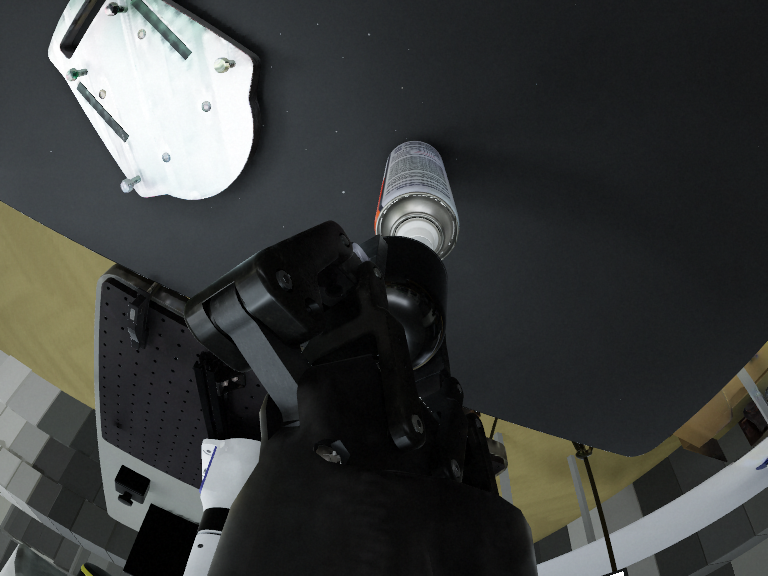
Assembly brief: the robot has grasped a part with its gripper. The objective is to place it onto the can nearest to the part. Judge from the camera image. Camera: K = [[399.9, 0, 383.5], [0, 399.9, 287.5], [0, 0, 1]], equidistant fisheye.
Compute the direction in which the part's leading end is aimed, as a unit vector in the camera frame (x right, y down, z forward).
[0.14, -0.51, 0.85]

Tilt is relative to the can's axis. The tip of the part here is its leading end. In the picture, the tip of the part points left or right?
right

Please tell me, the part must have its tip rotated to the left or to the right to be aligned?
To the left.

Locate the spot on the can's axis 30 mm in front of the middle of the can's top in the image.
(418, 278)

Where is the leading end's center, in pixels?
(396, 282)

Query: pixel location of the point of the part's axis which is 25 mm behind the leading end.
(390, 309)

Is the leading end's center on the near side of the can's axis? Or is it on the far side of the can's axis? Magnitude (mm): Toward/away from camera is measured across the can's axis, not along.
Far side, 8 mm

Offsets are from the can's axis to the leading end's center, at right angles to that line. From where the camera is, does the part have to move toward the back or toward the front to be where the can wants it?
front

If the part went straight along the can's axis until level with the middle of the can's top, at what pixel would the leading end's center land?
(398, 262)

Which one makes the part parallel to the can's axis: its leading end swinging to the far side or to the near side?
Near side

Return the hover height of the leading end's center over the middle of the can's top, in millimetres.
21 mm
